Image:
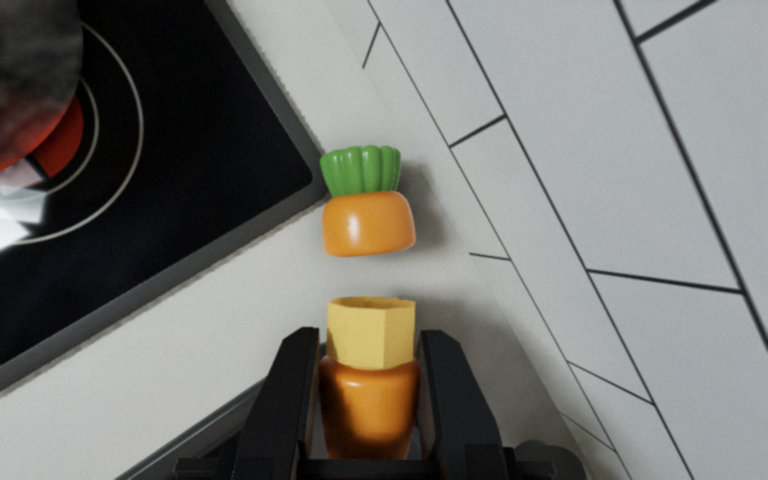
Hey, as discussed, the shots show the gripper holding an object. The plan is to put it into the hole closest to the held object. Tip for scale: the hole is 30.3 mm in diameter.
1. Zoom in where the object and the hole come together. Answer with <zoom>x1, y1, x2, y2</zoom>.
<zoom>190, 160, 510, 480</zoom>
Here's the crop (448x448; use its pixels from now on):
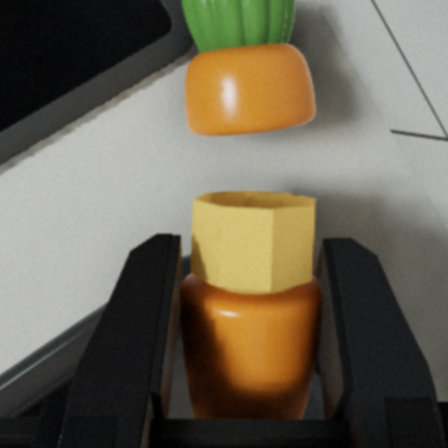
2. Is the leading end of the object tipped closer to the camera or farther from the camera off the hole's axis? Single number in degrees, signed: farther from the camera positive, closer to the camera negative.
+5
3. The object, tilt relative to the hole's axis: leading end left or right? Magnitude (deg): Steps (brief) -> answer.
Leading end at (256, 198)
50 mm back along its center line: (248, 401)
If it were straight, that would be at (278, 388)
The difference has a component of 30.1 px left
At about 3.97 px/mm, that's 30.1 / 3.97 = 7.6 mm
Its rear end leans asin(7.6 / 50) = 9° that way, so its leading end points right
=> right, 9 degrees
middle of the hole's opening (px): (252, 127)
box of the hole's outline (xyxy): [199, 119, 306, 135]
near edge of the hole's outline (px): (253, 133)
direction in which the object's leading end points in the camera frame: [0.04, -1.00, 0.03]
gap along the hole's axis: 16.2 mm
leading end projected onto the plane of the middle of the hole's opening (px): (249, 134)
